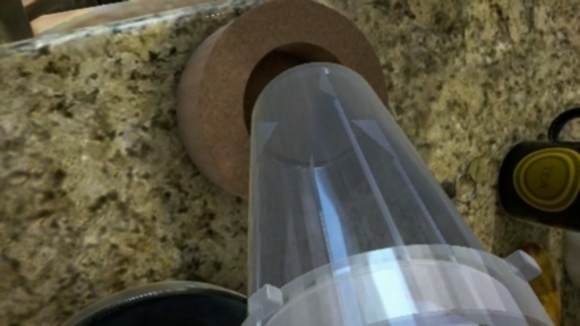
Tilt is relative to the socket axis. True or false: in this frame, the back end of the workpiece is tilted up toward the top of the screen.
False

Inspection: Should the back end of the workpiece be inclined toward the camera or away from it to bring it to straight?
The back end should be inclined 19.3° away from the camera.

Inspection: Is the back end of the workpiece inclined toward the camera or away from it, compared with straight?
The back end is inclined 19.3° toward the camera.

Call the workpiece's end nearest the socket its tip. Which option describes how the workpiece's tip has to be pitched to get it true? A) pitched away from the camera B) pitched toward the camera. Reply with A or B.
B

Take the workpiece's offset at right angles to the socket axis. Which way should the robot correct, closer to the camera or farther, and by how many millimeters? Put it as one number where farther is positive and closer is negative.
+7 mm

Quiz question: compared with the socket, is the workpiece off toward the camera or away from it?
Toward it

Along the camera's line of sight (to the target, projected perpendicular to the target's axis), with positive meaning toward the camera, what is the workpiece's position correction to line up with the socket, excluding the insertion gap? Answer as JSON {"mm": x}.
{"mm": -7}

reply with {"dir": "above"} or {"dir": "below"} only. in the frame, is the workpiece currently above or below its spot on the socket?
{"dir": "below"}

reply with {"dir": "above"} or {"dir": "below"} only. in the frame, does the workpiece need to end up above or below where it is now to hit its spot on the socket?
{"dir": "above"}

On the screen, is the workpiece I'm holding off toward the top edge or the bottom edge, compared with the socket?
bottom
